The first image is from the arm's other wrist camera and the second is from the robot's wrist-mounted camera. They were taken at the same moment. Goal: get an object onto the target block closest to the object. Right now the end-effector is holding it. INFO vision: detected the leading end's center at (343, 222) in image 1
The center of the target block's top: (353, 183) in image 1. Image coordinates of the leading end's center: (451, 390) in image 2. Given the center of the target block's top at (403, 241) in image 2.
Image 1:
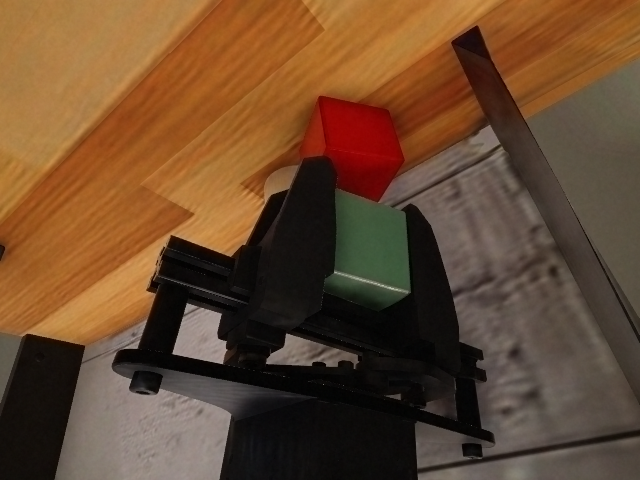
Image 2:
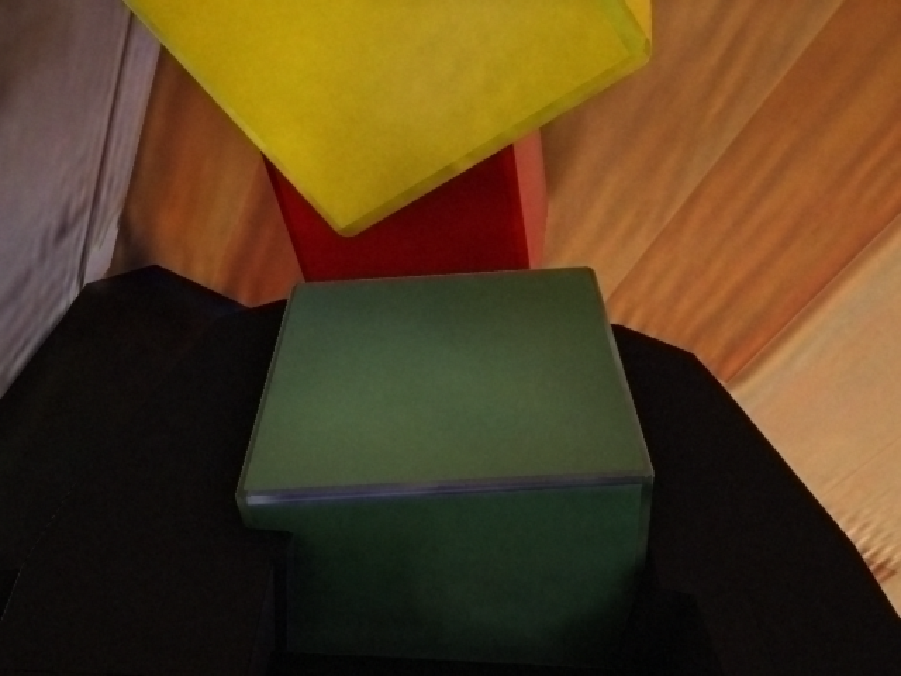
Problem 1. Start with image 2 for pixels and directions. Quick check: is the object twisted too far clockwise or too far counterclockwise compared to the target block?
clockwise

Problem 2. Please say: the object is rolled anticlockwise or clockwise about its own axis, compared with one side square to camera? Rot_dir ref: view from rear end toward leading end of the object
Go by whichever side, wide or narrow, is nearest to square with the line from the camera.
anticlockwise

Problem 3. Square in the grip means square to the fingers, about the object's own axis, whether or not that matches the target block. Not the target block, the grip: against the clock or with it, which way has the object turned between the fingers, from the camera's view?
against

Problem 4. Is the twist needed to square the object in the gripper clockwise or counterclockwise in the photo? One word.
clockwise

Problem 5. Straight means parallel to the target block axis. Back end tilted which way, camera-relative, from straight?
Toward the camera.

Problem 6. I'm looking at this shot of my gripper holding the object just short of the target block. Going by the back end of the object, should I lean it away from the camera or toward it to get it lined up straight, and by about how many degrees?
Away from the camera, 7°
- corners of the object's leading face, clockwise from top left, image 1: (320, 181), (406, 211), (361, 254), (286, 232)
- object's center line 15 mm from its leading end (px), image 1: (341, 261)
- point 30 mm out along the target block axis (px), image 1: (367, 249)
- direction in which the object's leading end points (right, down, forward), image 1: [0.07, -0.83, 0.56]
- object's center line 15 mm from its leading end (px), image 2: (453, 494)
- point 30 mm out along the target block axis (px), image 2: (346, 415)
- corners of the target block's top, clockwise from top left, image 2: (253, 145), (508, 122), (536, 328), (319, 336)
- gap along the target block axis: 22.6 mm
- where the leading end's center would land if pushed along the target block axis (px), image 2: (477, 264)
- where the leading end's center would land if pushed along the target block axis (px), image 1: (334, 172)
